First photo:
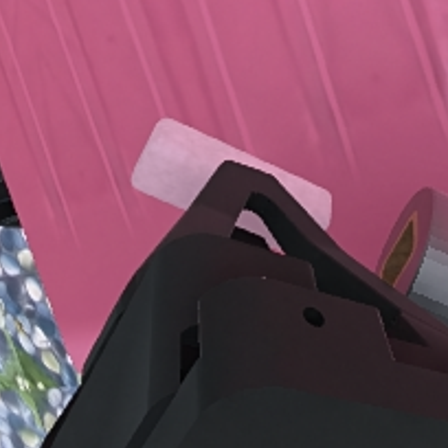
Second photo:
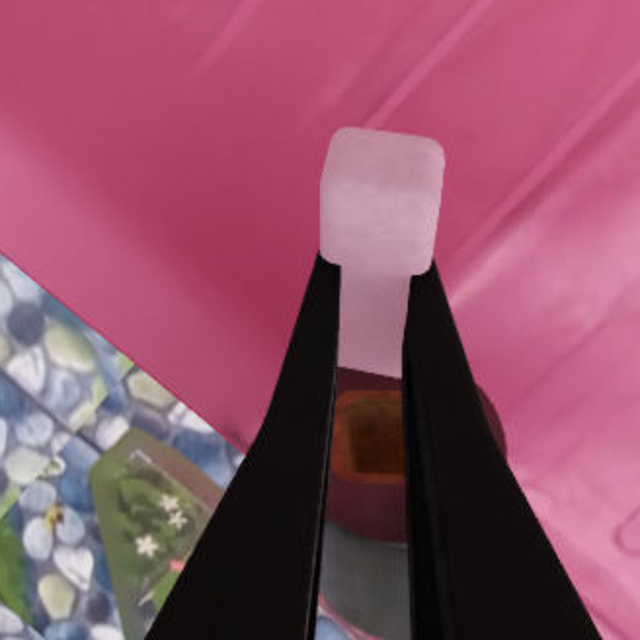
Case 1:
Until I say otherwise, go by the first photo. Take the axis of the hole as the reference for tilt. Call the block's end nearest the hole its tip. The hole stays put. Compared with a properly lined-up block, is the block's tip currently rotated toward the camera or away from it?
The tip is rotated 10° away from the camera.
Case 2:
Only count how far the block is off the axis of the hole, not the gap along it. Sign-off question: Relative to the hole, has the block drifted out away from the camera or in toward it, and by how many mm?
Out away from the camera, 5.5 mm
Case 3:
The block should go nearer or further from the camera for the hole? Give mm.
Nearer, 5.5 mm.
